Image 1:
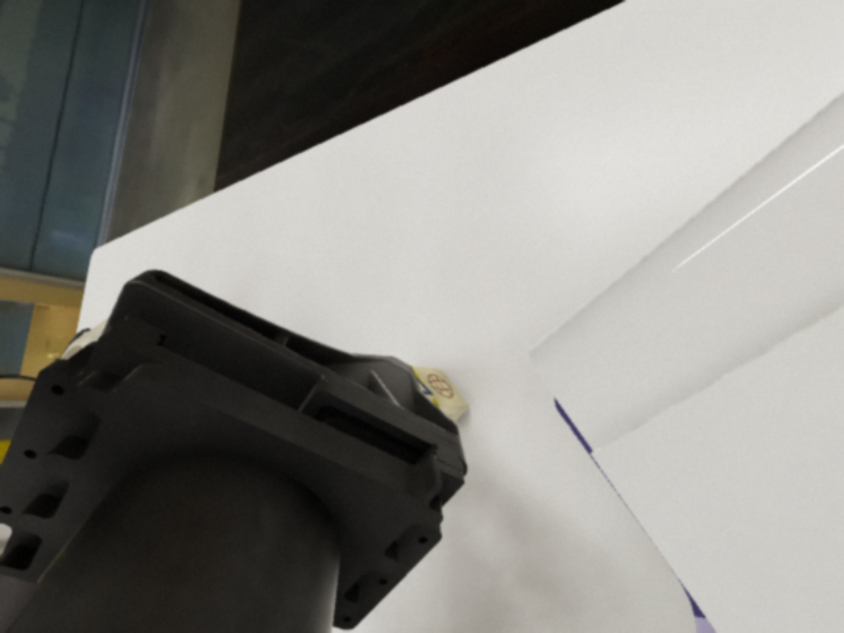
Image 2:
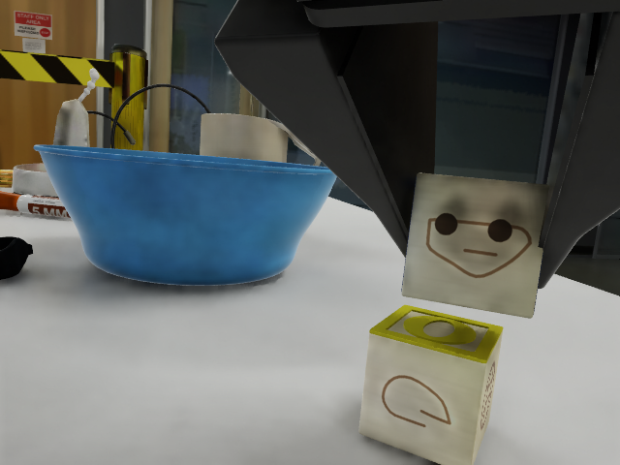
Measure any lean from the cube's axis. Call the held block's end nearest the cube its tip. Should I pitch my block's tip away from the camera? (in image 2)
Yes.
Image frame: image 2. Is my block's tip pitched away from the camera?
No.
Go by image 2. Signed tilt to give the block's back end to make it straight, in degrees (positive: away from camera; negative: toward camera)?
-3.7°
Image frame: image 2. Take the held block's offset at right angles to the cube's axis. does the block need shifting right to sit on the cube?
no
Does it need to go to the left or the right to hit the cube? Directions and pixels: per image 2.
left
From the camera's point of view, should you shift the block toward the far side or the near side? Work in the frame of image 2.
The far side
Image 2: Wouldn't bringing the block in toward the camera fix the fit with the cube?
No
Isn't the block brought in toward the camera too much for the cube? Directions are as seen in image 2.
Yes
